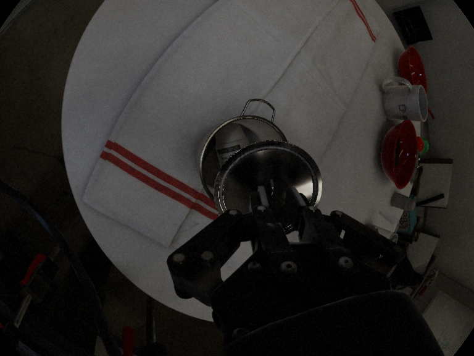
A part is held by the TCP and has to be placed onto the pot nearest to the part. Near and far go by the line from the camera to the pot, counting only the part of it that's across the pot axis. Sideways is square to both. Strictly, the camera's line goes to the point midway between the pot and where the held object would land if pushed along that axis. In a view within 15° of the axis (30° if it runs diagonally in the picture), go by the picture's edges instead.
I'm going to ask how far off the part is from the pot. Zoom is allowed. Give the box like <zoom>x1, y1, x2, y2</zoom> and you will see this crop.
<zoom>130, 30, 360, 260</zoom>
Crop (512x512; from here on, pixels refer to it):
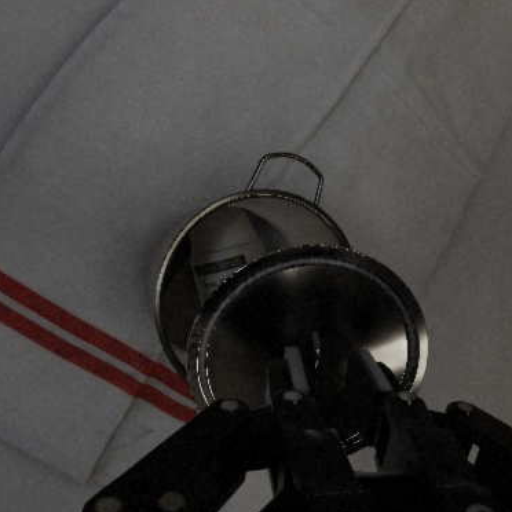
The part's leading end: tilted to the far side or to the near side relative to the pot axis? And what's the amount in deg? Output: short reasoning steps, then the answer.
Leading end at (310, 365)
10 mm back along its center line: (313, 377)
If it were straight, that would be at (322, 372)
The difference has a component of 4.4 px to the near side
At about 2.11 px/mm, that's 4.4 / 2.11 = 2.1 mm
Its tail end leans asin(2.1 / 10) = 12° that way, so its leading end points to the far side
=> 12° to the far side
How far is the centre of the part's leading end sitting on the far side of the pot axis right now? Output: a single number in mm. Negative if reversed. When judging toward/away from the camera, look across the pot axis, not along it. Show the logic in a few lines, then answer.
Leading end at (310, 365), pot at (267, 302)
Gap along the axis ≈ 20.4 mm
Pushed straight on, it lands at (289, 351)
Its miss has a component of 42.5 px to the far side
Scale that way ≈ 2.03 px/mm
Offset = 42.5 / 2.03 = 20.9 mm
=> 20.9
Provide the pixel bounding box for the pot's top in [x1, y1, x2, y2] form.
[155, 189, 361, 408]
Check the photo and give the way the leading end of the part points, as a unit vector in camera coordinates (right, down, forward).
[0.02, -0.38, 0.92]
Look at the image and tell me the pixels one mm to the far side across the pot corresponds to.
2.1
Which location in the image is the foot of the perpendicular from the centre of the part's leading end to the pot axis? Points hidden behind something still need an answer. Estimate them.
(287, 311)
